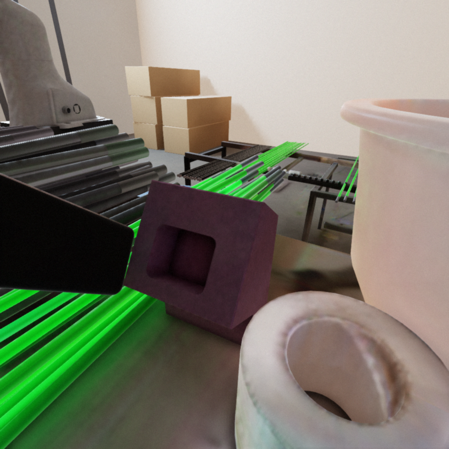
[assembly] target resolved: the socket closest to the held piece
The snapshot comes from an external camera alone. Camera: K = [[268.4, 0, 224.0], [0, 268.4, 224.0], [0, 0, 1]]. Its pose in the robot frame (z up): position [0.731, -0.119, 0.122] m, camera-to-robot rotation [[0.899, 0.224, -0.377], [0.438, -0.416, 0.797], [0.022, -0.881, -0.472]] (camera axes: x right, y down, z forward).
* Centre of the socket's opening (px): [179, 257]
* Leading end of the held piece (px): [100, 258]
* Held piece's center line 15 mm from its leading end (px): [61, 249]
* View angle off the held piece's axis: 46°
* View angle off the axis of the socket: 30°
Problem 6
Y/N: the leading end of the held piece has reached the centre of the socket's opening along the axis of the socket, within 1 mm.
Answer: No
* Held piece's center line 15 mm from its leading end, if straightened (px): [59, 257]
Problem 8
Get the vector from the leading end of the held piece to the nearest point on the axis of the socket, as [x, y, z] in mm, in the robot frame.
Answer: [14.8, 2.5, 3.9]
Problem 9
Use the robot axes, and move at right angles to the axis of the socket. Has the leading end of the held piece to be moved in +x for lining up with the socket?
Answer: Yes
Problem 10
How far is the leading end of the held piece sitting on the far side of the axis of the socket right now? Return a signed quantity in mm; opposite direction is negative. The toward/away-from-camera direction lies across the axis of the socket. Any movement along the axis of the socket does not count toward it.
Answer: 15.5
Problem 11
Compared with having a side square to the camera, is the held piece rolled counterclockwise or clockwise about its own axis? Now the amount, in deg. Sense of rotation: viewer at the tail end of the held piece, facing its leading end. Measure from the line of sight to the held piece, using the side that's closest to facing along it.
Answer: Counterclockwise, 4°
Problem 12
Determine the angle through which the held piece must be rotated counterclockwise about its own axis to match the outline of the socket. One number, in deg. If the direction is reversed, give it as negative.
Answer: -10
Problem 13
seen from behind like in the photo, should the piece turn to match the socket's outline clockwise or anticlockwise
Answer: clockwise
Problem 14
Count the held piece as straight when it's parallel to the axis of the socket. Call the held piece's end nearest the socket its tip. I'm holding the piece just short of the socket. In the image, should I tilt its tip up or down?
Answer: Up
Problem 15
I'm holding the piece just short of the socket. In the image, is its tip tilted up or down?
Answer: Down
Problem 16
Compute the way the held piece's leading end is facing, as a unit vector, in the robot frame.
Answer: [0.03, 0.75, -0.66]
